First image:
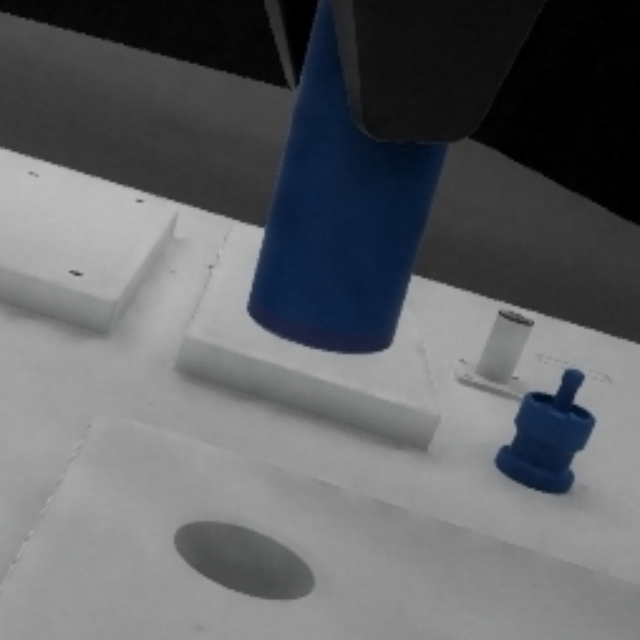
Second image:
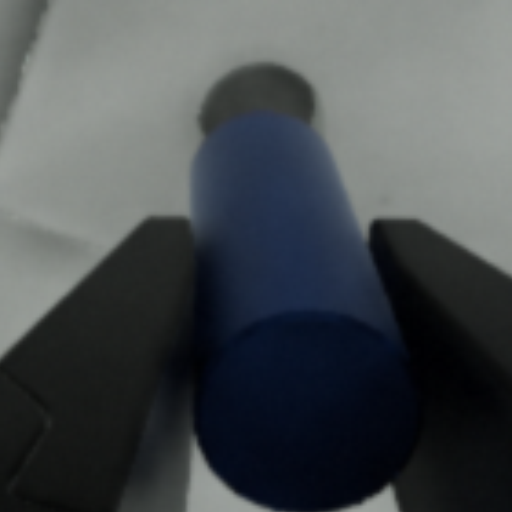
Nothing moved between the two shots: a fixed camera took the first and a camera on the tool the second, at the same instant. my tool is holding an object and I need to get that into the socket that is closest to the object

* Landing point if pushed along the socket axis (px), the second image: [248, 128]
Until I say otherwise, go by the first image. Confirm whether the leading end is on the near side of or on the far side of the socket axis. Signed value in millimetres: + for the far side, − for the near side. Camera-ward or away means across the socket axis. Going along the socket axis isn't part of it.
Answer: 1
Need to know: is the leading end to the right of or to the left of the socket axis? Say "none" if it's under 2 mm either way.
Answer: none
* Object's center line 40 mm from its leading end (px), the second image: [294, 349]
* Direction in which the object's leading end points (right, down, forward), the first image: [-0.18, 0.92, 0.36]
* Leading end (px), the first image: [317, 328]
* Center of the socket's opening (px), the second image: [261, 126]
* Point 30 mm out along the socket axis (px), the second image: [279, 182]
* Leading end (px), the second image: [262, 180]
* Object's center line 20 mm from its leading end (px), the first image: [366, 147]
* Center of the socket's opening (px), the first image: [244, 558]
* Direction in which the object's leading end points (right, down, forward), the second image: [0.03, -0.27, 0.96]
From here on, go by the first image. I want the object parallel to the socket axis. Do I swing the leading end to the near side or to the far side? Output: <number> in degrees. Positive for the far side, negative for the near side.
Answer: -2
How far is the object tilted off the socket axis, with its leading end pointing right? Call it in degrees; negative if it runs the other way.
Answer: 4
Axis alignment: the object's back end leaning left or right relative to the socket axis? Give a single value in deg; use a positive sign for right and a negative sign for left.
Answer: -4
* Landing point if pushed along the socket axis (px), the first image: [238, 550]
